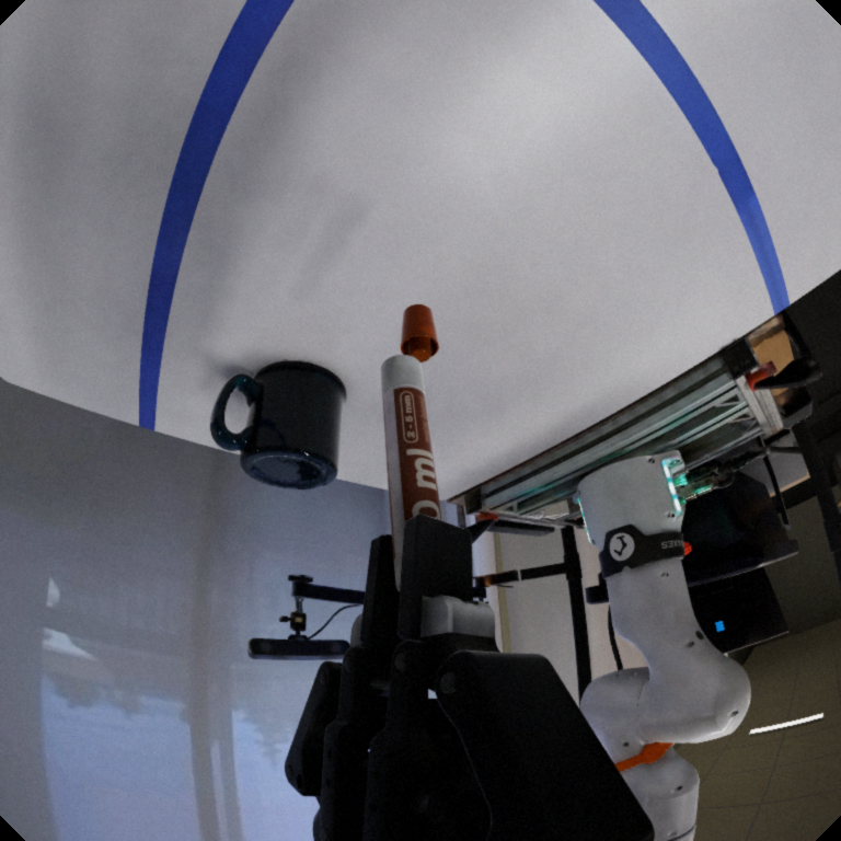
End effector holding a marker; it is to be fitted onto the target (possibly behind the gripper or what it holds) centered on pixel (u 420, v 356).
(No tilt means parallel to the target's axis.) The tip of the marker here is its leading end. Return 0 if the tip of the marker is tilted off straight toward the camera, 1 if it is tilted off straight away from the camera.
1
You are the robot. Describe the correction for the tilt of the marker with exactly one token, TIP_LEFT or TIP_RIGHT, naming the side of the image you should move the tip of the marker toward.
TIP_RIGHT
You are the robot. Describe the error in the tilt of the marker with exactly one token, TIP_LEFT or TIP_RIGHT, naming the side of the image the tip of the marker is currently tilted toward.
TIP_LEFT
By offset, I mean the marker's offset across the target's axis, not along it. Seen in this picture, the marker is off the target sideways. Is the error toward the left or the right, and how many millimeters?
Toward the left, 8.7 mm
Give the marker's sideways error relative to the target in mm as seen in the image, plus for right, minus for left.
-8.7 mm
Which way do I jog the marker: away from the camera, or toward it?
away
